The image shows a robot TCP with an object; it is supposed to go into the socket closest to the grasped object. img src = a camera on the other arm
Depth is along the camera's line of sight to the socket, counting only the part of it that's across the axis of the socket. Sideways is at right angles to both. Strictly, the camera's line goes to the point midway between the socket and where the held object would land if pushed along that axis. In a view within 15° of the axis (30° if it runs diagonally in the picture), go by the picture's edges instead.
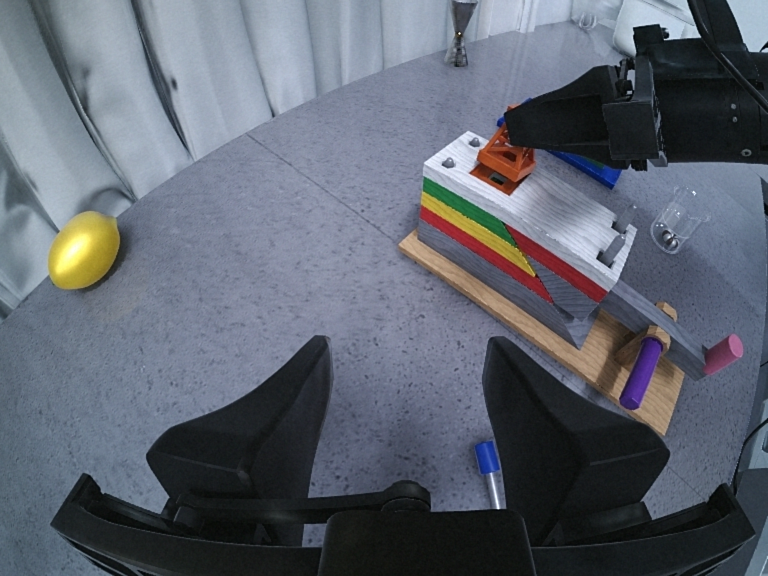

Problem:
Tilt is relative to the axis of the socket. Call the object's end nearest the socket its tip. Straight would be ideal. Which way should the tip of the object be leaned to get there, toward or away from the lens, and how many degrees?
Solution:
Away from the lens, 12°
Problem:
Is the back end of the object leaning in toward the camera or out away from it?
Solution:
away
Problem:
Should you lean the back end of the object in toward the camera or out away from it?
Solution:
toward
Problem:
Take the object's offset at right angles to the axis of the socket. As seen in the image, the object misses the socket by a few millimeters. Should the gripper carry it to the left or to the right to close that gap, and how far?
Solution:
To the left, 2 mm
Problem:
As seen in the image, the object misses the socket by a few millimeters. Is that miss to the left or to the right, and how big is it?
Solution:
To the right, 2 mm
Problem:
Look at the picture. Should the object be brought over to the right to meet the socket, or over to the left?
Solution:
left
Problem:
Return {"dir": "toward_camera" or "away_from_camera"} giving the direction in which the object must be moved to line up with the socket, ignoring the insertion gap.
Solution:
{"dir": "toward_camera"}
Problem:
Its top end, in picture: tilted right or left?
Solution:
right
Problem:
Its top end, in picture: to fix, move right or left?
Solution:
left
